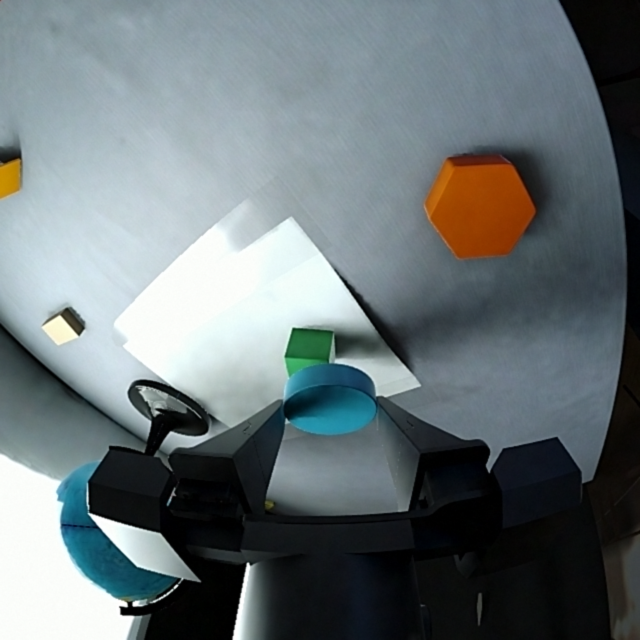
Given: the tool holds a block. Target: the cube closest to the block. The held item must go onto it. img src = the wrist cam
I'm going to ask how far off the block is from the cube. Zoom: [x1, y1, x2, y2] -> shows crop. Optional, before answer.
[290, 310, 480, 500]
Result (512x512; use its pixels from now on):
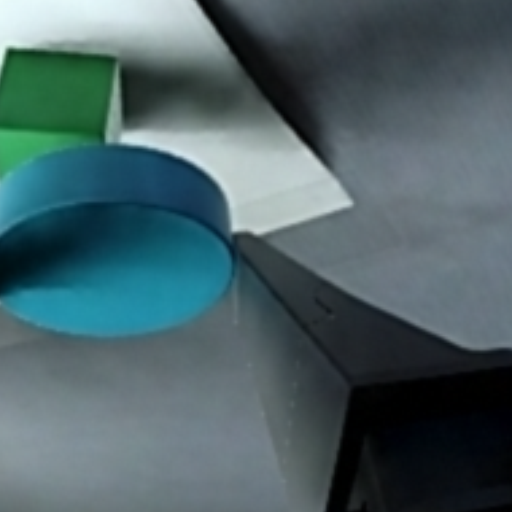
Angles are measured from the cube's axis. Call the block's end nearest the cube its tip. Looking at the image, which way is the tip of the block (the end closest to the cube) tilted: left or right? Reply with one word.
left
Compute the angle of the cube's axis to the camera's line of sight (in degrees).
53.2 degrees
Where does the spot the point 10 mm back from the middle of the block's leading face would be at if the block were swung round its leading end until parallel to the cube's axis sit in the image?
[102, 260]
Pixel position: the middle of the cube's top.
[48, 171]
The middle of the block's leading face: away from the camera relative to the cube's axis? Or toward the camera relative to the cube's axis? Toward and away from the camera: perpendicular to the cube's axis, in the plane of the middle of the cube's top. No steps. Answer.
Toward
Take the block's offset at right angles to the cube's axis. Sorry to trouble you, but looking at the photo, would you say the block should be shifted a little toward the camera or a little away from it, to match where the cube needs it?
away
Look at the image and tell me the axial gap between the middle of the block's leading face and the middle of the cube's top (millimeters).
13.4 mm
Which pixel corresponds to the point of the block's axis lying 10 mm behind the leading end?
[108, 259]
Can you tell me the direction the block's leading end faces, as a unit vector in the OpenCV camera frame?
[0.02, -0.66, 0.75]
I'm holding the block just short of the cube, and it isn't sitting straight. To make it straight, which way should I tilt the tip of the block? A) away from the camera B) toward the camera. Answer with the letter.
B
